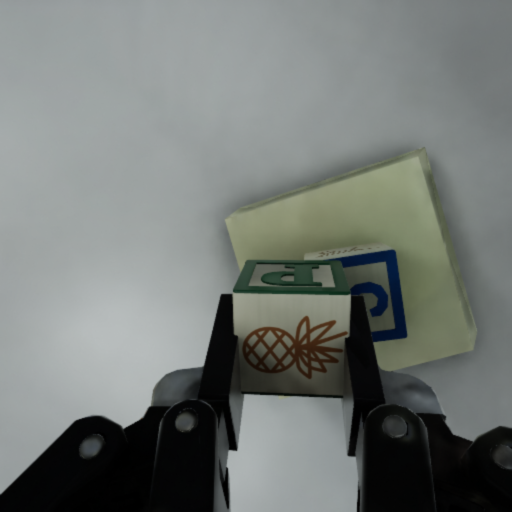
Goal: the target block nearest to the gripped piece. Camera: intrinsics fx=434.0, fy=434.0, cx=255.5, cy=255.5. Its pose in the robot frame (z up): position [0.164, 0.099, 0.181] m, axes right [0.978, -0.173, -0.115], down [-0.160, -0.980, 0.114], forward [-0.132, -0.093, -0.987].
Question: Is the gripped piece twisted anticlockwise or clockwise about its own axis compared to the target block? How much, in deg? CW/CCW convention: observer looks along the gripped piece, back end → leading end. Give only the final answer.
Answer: Clockwise, 10 degrees
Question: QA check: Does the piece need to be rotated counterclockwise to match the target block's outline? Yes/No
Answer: Yes
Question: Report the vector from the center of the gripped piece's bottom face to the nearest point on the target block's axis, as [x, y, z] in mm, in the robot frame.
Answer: [20.1, -2.8, 0.0]
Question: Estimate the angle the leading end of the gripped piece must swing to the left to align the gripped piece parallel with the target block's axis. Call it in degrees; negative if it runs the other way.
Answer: -1
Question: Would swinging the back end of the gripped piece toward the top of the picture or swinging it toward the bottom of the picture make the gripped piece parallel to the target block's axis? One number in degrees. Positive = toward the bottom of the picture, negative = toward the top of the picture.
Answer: -8
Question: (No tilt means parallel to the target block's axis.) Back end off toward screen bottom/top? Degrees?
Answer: Toward screen bottom, 8°
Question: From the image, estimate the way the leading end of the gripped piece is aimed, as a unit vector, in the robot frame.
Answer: [0.01, 0.14, -0.99]
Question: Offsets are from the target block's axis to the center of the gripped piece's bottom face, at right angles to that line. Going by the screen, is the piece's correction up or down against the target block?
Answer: The correction is up on the screen.
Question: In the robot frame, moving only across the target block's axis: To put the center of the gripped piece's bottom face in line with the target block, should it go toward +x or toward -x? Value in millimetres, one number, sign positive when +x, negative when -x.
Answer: 20.1
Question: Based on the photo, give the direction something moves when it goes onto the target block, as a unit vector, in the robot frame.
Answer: [0.00, 0.00, -1.00]
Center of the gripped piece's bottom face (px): (292, 304)
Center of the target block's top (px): (355, 300)
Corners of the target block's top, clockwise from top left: (303, 262), (395, 248), (408, 338), (318, 350)
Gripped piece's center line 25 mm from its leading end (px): (291, 337)
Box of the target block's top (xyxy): [303, 248, 408, 350]
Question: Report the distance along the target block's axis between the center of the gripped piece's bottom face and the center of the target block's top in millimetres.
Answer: Unclear from nearly end-on: about 0 to 8 mm. A look from the side would help.
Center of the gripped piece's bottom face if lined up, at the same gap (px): (357, 303)
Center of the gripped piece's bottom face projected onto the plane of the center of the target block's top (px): (293, 301)
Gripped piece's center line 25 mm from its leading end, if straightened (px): (290, 325)
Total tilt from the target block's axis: 8 degrees
